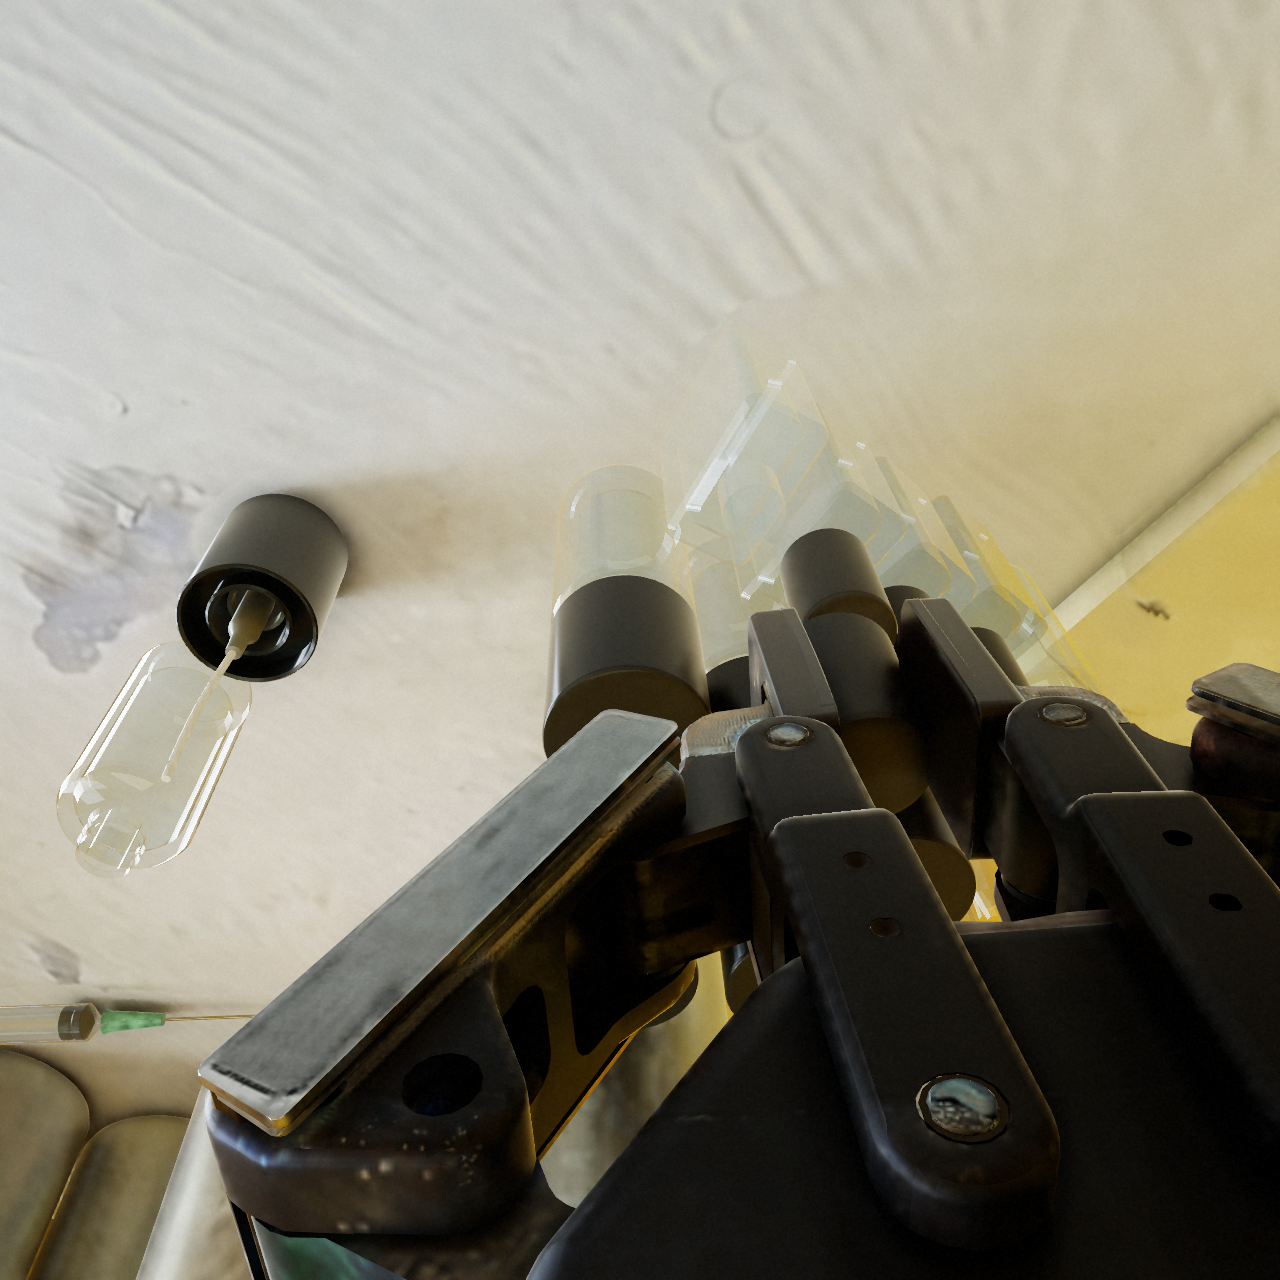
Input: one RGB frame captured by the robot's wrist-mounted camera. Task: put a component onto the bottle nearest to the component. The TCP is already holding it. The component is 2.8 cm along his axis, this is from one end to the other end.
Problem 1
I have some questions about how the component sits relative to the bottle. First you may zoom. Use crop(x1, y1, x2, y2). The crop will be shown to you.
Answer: crop(580, 370, 1090, 880)
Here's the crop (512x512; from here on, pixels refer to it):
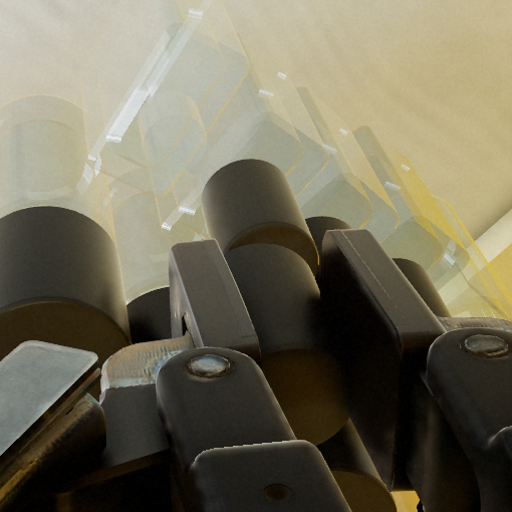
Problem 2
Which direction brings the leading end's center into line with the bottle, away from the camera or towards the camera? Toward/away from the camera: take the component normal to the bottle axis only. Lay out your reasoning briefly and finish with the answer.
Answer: Leading end at x=255, y=294, bottle at x=175, y=143
Gap along the axis ≈ 49.1 mm
Pushed straight on, it lands at x=211, y=156
Its miss has a component of 22.9 px away from the camera
Scale that way ≈ 4.55 px/mm
Offset = 22.9 / 4.55 = 5.0 mm
Answer: Towards
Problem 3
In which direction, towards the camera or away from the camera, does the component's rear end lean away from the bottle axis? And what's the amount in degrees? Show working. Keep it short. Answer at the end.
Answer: If it were straight, the component would be seen about 35° from end-on
It's seen about 35° from end-on
Its rear end leans 35 - 35 = 0°
Answer: 0°
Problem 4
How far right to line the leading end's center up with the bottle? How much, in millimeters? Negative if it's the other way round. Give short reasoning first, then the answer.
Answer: Leading end at x=255, y=294, bottle at x=175, y=143
Gap along the axis ≈ 49.1 mm
Pushed straight on, it lands at x=211, y=156
Its miss has a component of 31.3 px right
Scale that way ≈ 5.17 px/mm
Offset = 31.3 / 5.17 = 6.1 mm
Answer: -6.1
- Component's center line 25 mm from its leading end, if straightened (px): x=285, y=391
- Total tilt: 0°
